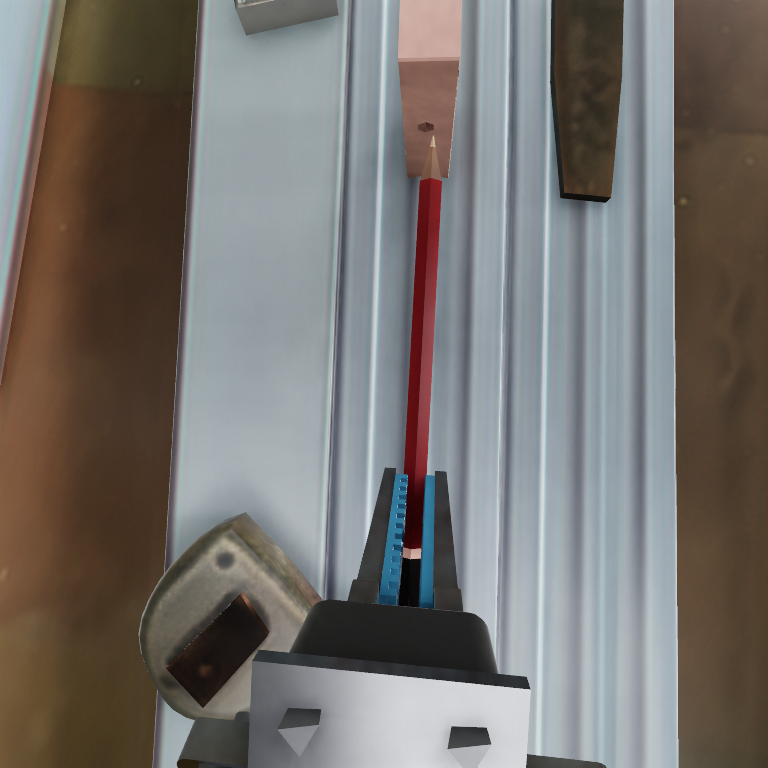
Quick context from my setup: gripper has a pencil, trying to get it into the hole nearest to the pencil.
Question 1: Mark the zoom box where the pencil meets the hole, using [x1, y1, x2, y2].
[310, 20, 520, 230]
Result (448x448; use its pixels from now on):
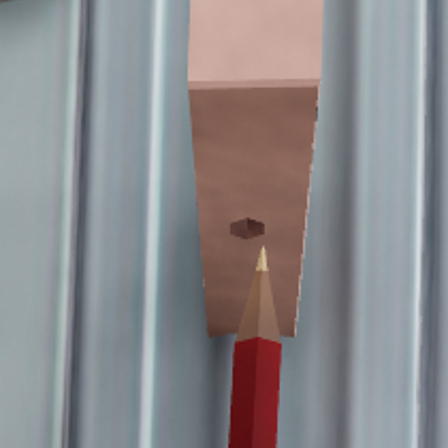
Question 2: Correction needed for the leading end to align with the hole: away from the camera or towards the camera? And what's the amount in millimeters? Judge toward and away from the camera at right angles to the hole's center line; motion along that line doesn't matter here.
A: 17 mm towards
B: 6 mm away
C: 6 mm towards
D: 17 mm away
D
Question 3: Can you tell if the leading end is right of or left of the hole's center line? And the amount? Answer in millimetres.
Right, 3 mm
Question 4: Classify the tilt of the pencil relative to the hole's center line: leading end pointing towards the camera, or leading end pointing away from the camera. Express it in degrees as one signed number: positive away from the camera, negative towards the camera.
1
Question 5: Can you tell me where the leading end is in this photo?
(263, 247)
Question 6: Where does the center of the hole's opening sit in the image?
(246, 228)
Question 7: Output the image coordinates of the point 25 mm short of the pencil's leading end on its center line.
(254, 407)
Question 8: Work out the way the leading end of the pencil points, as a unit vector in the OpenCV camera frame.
[0.06, -1.00, 0.06]
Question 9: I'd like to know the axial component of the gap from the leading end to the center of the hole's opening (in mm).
12 mm
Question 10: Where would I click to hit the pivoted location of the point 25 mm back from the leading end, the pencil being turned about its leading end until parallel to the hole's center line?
(257, 408)
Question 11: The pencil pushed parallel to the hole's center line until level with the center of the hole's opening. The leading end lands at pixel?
(265, 168)
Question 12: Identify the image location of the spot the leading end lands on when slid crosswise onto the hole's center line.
(244, 300)
